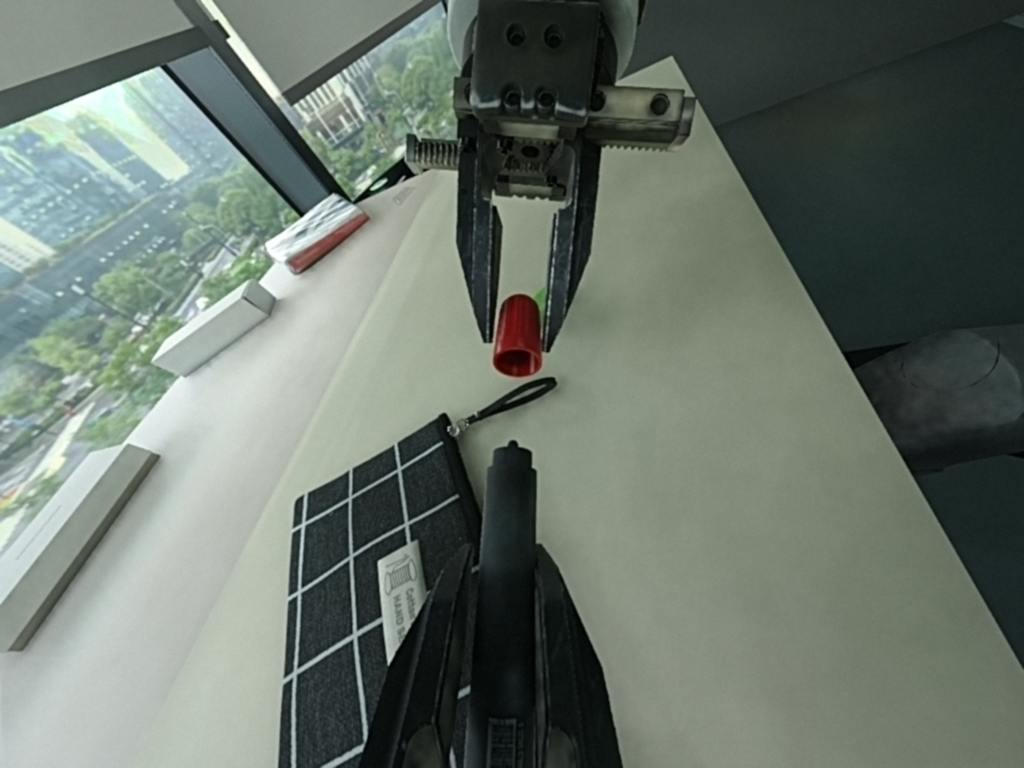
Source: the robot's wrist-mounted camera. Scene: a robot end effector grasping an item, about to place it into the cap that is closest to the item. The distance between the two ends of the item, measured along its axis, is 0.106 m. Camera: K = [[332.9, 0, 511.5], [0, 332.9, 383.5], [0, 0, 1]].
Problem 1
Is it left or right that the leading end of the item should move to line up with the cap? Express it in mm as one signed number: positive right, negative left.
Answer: 0.2

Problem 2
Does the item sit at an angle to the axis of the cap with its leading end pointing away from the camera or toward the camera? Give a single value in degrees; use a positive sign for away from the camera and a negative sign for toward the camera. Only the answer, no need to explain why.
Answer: -5

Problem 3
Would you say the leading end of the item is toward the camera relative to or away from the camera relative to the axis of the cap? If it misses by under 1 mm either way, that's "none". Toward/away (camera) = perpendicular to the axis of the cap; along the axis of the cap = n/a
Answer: away
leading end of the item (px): (513, 440)
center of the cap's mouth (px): (517, 363)
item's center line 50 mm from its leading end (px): (506, 590)
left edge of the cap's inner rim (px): (495, 362)
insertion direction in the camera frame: [0.05, -0.82, 0.57]
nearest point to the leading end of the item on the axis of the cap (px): (514, 418)
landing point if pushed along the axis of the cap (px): (515, 388)
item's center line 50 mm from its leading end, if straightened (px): (505, 590)
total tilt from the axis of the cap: 5 deg
